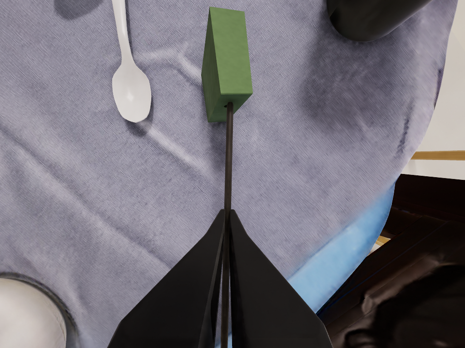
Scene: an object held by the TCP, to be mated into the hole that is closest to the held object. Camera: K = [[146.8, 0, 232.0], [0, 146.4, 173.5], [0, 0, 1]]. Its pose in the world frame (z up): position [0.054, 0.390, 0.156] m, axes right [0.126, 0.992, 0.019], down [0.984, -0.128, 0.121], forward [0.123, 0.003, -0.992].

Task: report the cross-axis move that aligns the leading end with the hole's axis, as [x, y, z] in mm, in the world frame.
[0.0, -1.5, -8.0]

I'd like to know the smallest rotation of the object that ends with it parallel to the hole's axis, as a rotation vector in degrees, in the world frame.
[0, -1, 9]

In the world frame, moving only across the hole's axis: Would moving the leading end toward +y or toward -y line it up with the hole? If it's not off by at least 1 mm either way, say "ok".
-y

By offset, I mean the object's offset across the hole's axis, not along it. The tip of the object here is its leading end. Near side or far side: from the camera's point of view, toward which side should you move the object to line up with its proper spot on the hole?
Far side

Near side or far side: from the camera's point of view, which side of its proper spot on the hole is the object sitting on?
Near side

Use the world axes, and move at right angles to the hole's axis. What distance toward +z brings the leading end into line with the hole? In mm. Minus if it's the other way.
-8.0

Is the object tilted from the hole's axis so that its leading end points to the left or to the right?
right

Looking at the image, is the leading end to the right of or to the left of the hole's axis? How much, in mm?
right, 1.9 mm

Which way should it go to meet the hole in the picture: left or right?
Left

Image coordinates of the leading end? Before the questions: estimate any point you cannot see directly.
(230, 102)

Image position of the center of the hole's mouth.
(227, 106)

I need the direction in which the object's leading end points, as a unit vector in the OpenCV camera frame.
[0.03, -0.99, -0.14]

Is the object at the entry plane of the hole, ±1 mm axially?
yes

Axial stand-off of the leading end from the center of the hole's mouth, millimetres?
0.6 mm

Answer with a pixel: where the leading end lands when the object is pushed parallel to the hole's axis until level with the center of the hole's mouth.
(230, 101)

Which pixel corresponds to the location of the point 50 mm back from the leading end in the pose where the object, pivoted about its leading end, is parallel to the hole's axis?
(239, 176)
